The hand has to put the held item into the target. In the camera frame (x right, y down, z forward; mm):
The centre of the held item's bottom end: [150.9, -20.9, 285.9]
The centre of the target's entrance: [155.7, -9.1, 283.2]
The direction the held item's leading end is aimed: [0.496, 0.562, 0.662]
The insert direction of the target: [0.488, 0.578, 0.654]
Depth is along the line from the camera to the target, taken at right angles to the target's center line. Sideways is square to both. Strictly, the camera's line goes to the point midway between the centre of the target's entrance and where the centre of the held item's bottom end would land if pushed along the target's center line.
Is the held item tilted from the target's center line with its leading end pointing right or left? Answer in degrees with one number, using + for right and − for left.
0
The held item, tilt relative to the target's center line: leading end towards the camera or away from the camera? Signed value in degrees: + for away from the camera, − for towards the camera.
1
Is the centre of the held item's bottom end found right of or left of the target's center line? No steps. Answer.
Left
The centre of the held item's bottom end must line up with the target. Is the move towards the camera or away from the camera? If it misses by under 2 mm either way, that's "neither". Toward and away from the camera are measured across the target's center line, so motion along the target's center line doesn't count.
Towards
